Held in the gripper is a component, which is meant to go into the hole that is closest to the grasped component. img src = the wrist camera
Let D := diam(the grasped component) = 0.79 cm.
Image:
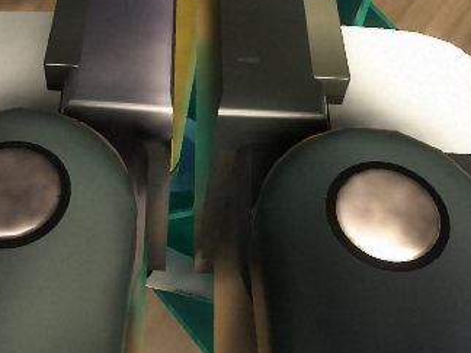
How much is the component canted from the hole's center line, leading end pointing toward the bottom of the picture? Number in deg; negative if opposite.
11
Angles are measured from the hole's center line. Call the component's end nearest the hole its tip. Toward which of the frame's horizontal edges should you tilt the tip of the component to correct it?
Toward the top edge
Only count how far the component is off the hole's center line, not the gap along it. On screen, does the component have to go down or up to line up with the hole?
Up
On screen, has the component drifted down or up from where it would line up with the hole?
Down
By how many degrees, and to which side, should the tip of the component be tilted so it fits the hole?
10° to the right
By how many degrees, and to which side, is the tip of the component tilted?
10° to the left
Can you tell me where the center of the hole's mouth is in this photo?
(177, 154)
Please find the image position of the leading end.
(162, 170)
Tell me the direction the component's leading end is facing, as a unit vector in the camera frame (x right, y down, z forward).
[-0.01, 0.36, 0.93]
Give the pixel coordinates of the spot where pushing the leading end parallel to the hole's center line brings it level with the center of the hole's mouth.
(187, 172)
